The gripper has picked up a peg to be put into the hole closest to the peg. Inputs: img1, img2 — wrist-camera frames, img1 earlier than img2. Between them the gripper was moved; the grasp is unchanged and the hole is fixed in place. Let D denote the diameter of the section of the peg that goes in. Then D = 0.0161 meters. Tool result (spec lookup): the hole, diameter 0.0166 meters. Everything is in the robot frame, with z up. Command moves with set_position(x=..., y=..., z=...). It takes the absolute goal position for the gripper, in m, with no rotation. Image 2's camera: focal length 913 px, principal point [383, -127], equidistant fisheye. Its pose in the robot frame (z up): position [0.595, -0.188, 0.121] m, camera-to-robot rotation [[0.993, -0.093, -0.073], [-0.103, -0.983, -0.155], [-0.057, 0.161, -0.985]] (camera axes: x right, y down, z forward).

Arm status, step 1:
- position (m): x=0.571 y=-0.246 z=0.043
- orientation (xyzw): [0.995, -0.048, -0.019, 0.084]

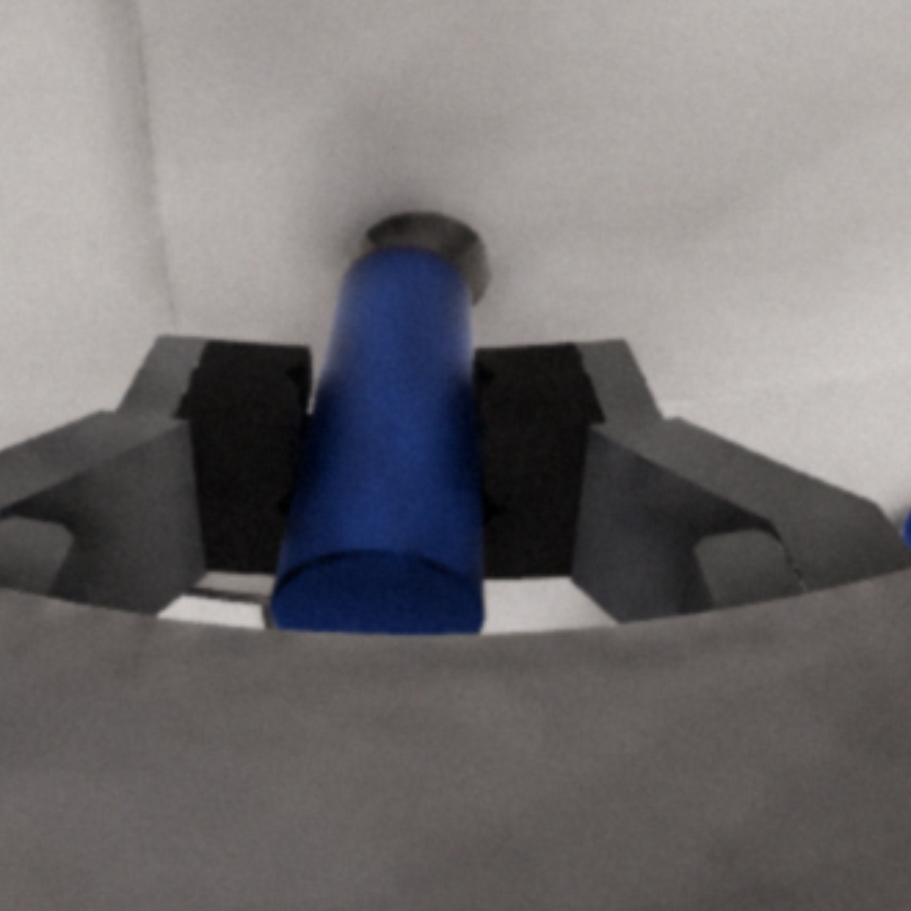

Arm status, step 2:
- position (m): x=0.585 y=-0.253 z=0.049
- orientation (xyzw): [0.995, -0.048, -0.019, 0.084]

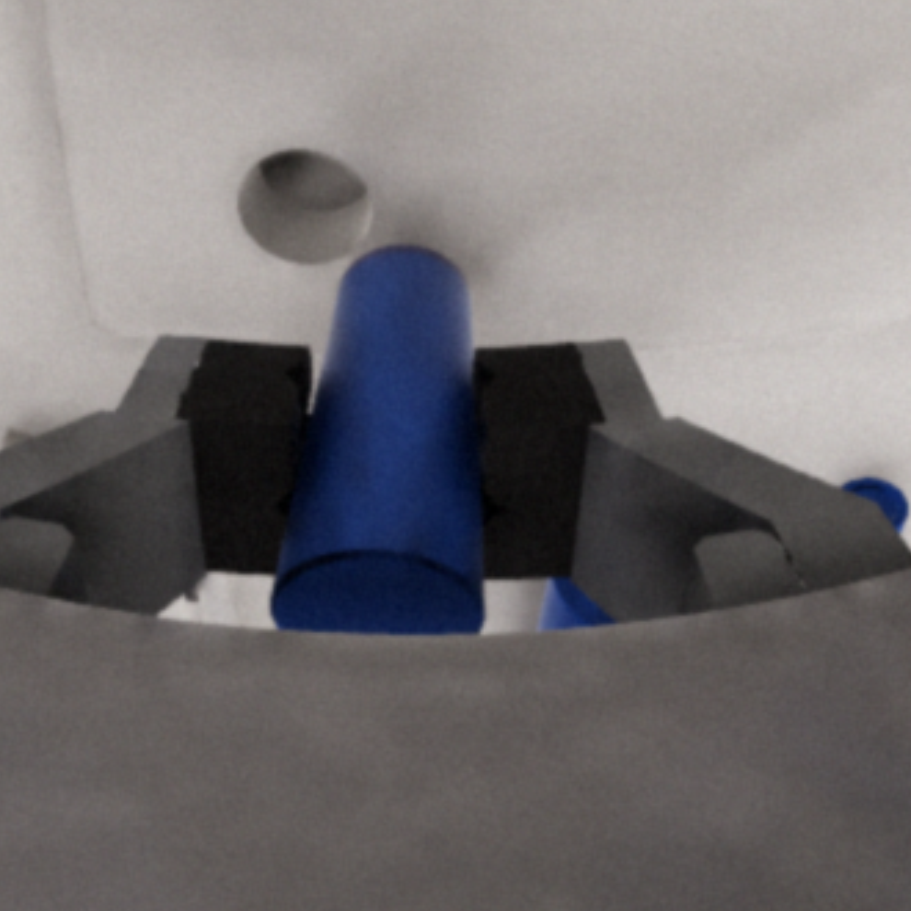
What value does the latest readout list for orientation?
[0.995, -0.048, -0.019, 0.084]
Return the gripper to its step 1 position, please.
set_position(x=0.571, y=-0.246, z=0.043)
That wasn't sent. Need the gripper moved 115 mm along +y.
set_position(x=0.585, y=-0.138, z=0.049)
